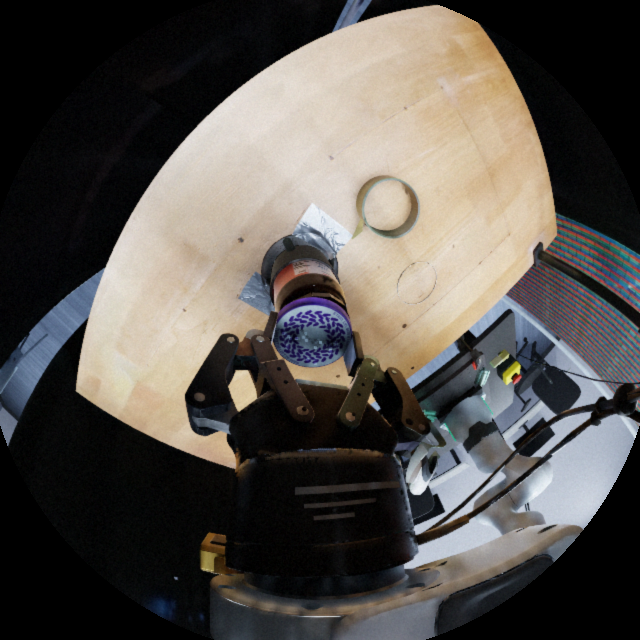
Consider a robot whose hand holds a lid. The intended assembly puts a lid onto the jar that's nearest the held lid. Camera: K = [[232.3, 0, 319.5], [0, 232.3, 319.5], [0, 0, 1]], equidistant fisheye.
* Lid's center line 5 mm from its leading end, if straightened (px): (313, 336)
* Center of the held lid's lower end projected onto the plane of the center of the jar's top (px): (310, 327)
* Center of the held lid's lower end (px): (312, 332)
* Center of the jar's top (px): (317, 326)
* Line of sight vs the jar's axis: 36°
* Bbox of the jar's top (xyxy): [283, 296, 350, 352]
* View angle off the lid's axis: 36°
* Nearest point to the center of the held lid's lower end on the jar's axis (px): (318, 331)

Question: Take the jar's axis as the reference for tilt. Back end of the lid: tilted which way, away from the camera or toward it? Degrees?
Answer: Toward the camera, 3°

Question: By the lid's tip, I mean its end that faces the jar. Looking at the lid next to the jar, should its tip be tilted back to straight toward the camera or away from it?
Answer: Its tip should be tilted back toward the camera.

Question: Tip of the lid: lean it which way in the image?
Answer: Left

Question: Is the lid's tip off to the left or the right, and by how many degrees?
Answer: The right, 8°
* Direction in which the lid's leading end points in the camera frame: [-0.05, -0.54, 0.84]
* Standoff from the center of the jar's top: 8.0 mm
